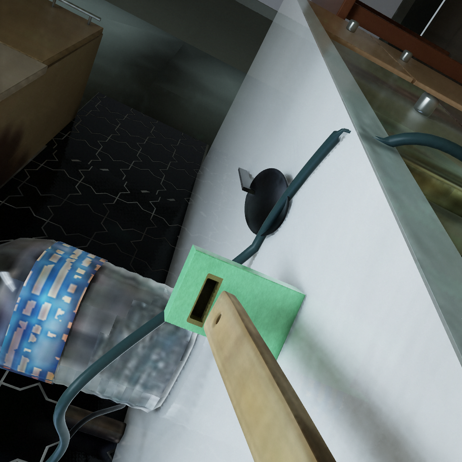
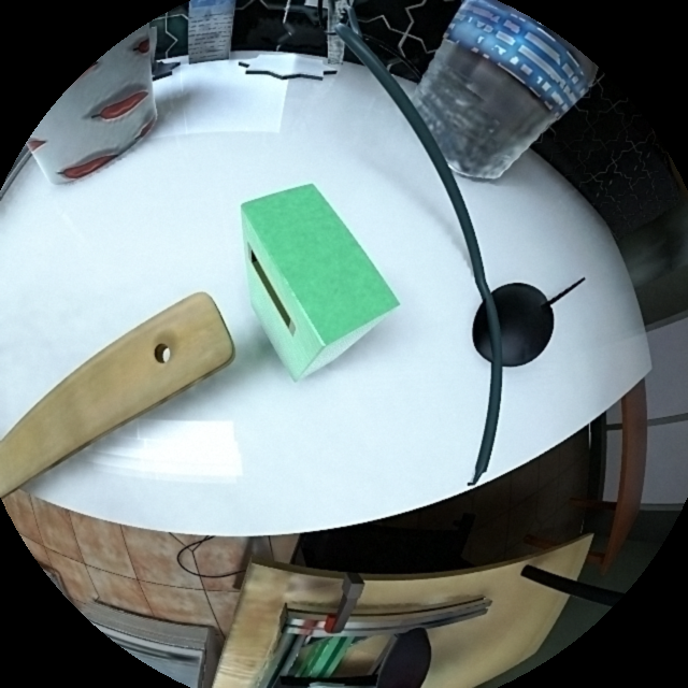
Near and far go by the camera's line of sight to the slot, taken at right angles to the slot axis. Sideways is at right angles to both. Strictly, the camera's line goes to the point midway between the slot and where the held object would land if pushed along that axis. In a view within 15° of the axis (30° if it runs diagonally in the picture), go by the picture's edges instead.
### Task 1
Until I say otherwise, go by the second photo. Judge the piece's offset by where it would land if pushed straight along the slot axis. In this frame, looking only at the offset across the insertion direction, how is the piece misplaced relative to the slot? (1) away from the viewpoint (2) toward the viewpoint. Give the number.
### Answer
1
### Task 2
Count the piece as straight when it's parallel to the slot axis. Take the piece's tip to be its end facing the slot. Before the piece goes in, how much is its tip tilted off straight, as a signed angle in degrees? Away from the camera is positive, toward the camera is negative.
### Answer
-2°
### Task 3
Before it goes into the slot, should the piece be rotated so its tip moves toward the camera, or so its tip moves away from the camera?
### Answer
It should be rotated so its tip moves away from the camera.
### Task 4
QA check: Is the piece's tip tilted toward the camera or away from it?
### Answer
The tip is tilted 2° toward the camera.
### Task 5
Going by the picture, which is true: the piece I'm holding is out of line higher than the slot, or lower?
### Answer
lower
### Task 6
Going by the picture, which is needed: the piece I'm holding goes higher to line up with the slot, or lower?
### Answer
higher
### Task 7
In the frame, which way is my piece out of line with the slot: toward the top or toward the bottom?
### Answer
bottom
